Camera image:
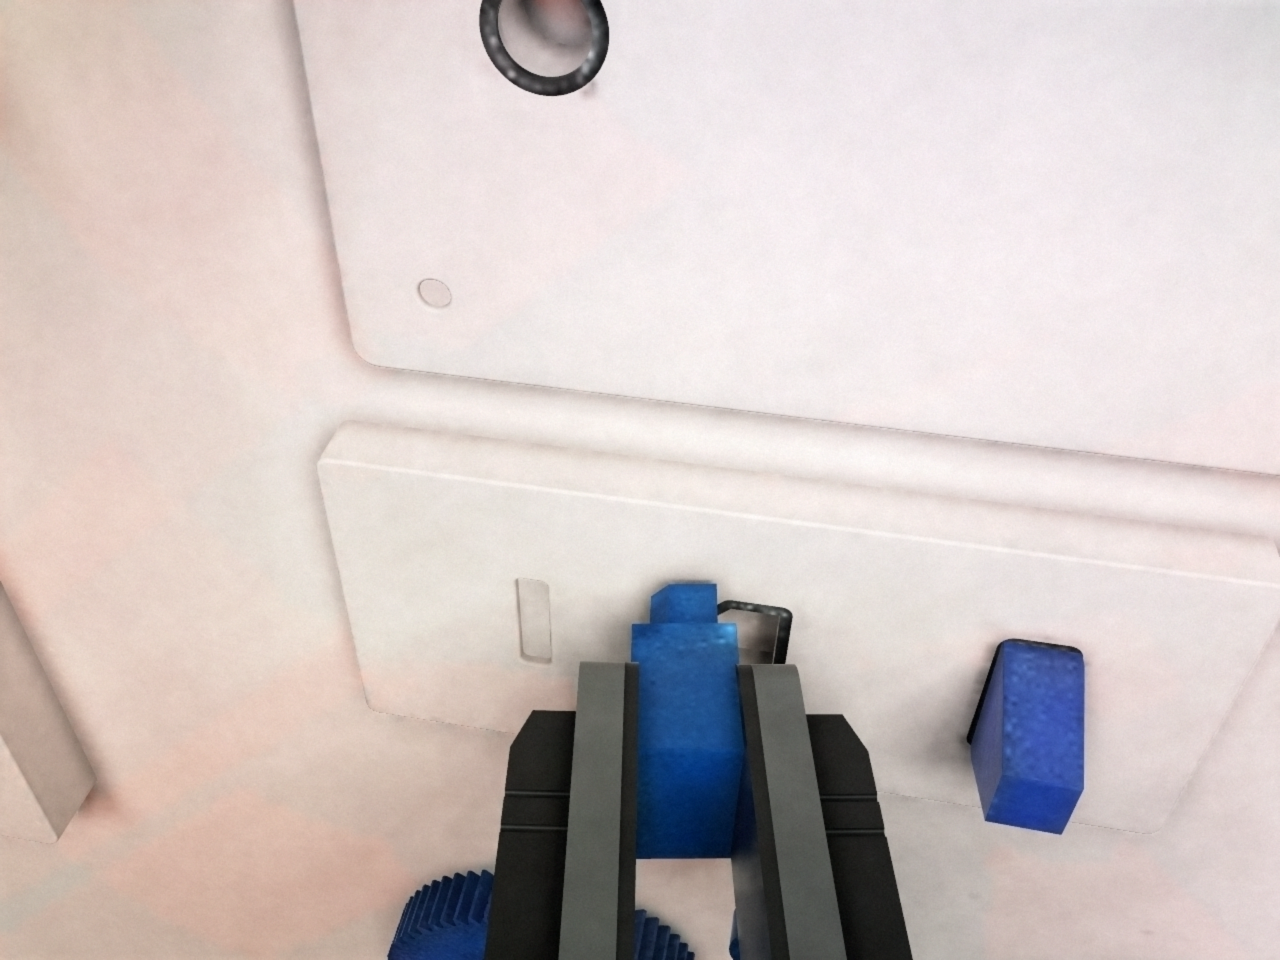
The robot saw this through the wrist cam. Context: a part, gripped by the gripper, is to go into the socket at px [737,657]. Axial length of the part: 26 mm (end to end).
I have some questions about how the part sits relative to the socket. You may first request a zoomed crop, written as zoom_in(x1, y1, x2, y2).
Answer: zoom_in(420, 470, 910, 960)
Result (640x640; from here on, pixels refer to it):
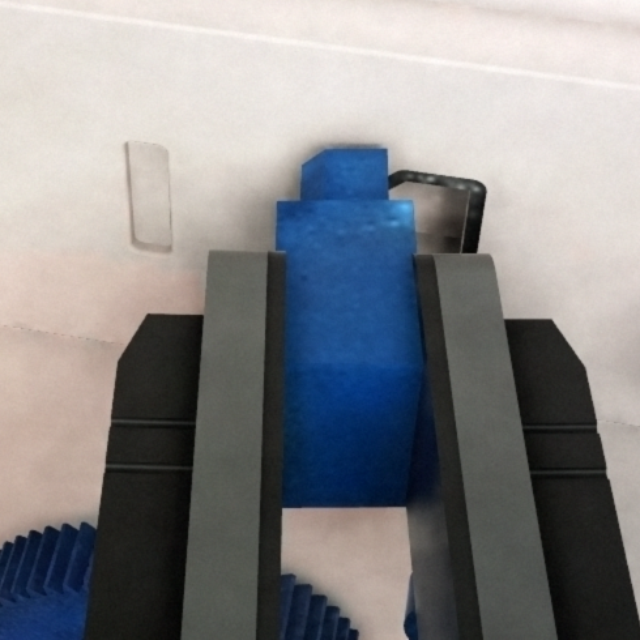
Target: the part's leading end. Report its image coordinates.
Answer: (341, 208)
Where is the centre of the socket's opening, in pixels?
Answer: (414, 245)
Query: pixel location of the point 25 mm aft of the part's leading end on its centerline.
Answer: (348, 426)
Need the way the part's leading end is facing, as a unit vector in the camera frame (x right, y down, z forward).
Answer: [0.00, -0.65, 0.76]
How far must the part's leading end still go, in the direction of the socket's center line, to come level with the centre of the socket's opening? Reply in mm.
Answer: 3 mm
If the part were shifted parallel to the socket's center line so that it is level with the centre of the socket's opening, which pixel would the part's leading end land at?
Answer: (344, 189)
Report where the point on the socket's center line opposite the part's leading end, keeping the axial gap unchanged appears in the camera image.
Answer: (411, 265)
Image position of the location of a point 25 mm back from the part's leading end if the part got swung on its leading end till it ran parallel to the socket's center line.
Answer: (297, 422)
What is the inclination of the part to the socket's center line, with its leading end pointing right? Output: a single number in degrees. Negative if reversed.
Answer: -10
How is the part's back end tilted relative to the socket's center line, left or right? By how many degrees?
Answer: right, 10°
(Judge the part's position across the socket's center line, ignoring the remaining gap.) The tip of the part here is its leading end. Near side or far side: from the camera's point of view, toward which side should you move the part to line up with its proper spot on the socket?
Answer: Far side
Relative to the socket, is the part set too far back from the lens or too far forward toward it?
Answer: Too far forward toward the lens, 6 mm.
